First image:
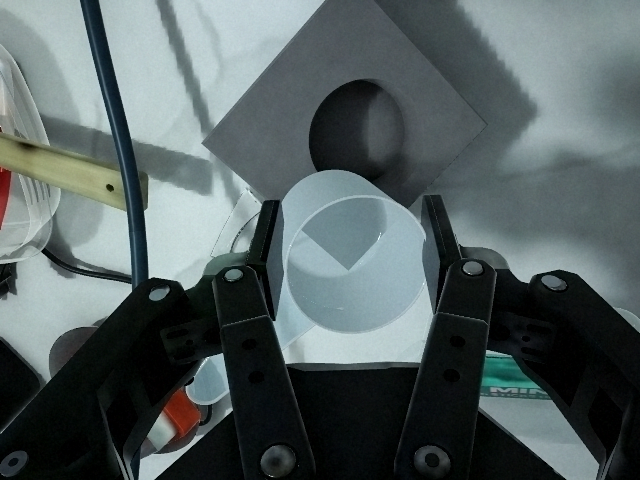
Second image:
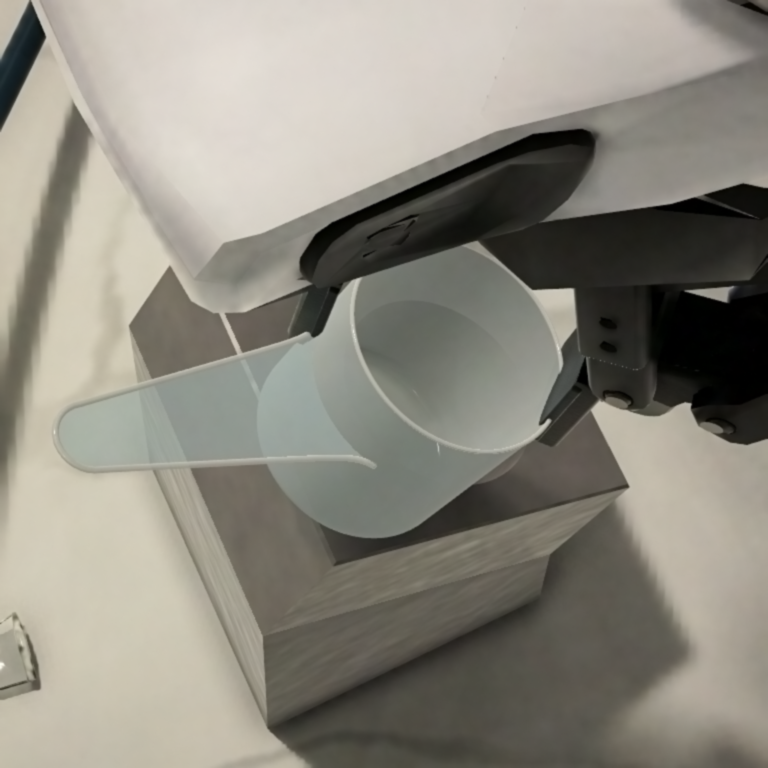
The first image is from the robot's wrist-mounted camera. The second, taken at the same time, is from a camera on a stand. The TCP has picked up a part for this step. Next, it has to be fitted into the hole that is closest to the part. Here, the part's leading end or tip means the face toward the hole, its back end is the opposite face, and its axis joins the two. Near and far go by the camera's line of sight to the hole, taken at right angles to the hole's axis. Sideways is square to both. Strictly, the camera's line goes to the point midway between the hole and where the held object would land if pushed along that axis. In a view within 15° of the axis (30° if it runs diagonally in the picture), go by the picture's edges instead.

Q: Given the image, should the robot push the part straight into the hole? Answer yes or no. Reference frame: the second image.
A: No. Tilt the part's back end 3.0° left, pivoting on its leading end. Shift the part 6.4 mm right and 35.3 mm away from the camera. Then guide it straight in.
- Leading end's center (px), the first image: [331, 223]
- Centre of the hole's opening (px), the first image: [367, 140]
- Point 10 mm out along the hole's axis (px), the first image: [372, 142]
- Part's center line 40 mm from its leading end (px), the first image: [353, 259]
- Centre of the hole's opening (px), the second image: [439, 390]
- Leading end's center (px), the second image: [349, 443]
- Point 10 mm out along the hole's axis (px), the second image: [459, 368]
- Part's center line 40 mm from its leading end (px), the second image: [441, 358]
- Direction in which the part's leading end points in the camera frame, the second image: [-0.46, 0.44, 0.77]
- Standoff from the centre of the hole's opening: 7.8 mm
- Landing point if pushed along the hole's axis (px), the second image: [333, 460]
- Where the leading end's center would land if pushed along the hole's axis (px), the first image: [328, 219]
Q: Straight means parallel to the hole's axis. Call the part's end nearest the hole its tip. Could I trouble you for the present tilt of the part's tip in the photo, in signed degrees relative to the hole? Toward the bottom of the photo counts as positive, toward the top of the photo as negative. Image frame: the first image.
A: -2.3°
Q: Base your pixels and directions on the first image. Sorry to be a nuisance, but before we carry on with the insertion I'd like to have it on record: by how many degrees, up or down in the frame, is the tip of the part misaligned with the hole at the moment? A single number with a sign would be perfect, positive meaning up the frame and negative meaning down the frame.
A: +2.3°
